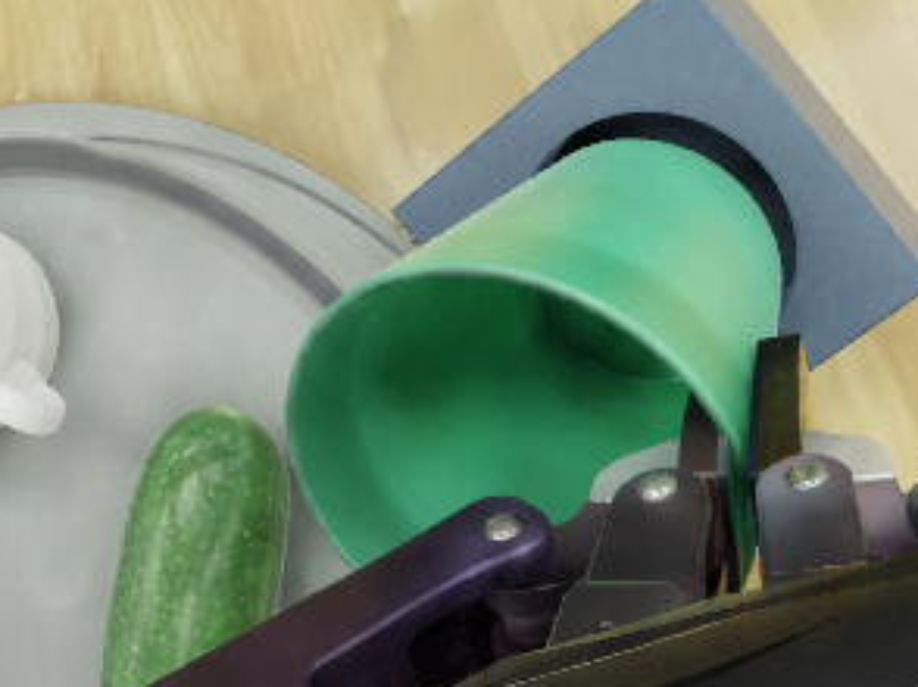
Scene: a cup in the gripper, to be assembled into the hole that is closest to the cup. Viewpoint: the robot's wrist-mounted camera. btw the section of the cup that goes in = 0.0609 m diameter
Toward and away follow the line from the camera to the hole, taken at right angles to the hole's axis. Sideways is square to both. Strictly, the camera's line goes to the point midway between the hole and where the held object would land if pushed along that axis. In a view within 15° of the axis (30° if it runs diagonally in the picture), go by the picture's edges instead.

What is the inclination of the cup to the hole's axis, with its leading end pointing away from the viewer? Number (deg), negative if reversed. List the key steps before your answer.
If it were straight, the cup would be seen about 23° from end-on
It's seen about 28° from end-on
Its back end leans 28 - 23 = 5° away from the viewer, so its leading end points toward the viewer
Final answer: -5
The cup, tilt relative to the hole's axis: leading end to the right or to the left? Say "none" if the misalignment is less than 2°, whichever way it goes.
none
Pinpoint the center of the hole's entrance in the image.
[653, 251]
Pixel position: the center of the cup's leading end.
[647, 266]
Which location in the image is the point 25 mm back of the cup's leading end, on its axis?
[614, 318]
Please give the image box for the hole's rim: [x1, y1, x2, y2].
[516, 112, 795, 380]
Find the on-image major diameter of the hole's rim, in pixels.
285
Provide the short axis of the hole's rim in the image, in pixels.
262
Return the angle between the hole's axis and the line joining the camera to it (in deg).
22
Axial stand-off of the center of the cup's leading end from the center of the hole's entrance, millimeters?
7.8 mm
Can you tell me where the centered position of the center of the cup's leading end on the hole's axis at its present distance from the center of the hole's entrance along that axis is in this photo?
[646, 263]
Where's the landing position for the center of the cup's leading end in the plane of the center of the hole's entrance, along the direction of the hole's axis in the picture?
[654, 254]
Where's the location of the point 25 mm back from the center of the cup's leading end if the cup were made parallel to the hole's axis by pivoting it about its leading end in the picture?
[620, 309]
